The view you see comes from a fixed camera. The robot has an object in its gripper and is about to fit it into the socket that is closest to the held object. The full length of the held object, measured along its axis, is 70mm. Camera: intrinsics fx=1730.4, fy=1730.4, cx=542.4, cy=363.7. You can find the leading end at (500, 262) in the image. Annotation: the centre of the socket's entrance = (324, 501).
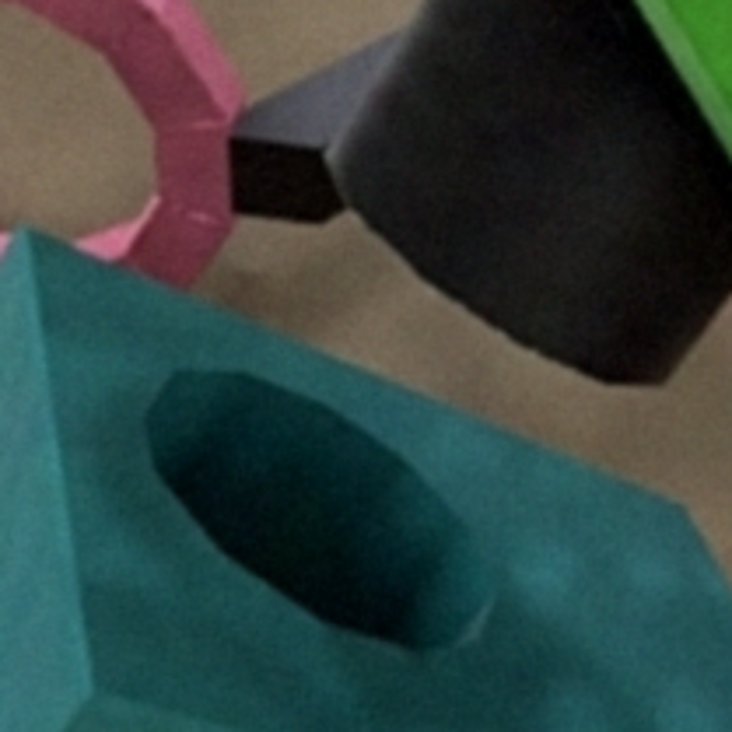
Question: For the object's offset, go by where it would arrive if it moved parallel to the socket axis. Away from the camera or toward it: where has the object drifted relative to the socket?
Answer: Away from it
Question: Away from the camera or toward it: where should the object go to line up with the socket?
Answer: Toward it
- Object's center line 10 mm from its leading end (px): (586, 137)
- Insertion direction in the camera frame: [-0.57, 0.76, 0.32]
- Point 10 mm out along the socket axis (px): (407, 388)
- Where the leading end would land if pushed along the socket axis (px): (342, 479)
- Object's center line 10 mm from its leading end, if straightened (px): (589, 140)
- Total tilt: 2 degrees
